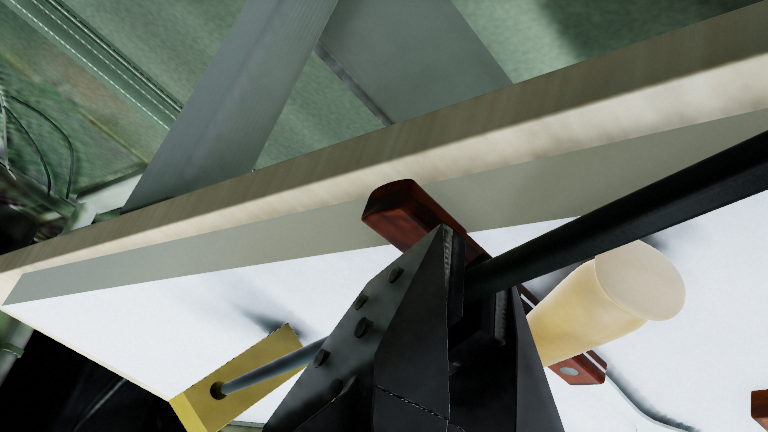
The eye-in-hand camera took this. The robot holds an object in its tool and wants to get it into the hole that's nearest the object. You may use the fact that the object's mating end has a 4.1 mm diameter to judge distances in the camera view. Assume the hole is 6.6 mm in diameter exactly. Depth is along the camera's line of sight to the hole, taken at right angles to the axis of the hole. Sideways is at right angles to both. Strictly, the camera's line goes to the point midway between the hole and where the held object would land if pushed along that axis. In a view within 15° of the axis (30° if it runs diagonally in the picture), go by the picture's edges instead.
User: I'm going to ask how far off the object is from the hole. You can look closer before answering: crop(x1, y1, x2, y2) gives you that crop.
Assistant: crop(160, 332, 260, 432)
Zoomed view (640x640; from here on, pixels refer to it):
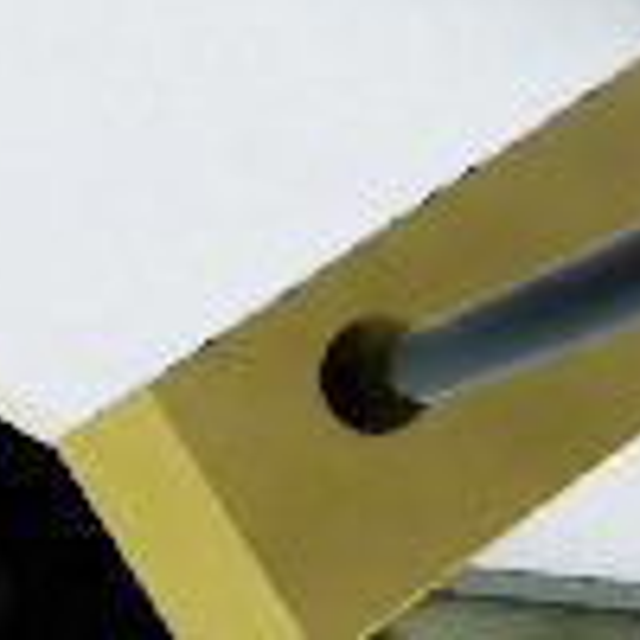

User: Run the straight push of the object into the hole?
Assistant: No. Swing the object's tail end 4° towards the camera, pivoting on its leading end. Move the object 2 mm away from the camera. Then slide it straight in.

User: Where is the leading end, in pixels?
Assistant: (418,367)

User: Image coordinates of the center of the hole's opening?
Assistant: (377,374)

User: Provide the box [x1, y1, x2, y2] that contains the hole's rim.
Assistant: [319, 315, 435, 434]

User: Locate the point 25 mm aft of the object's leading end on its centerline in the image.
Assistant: (599,290)

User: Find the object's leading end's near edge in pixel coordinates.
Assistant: (387,384)

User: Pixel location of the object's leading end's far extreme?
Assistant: (449,350)

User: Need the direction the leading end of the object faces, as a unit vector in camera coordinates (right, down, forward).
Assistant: [-0.53, 0.34, 0.78]

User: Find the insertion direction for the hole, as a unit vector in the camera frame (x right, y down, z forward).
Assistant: [-0.47, 0.35, 0.81]

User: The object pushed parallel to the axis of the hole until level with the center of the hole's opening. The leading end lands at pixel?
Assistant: (348,404)

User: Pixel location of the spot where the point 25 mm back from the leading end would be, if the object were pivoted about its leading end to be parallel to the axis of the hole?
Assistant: (563,291)

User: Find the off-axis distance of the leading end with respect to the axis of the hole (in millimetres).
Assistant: 2 mm
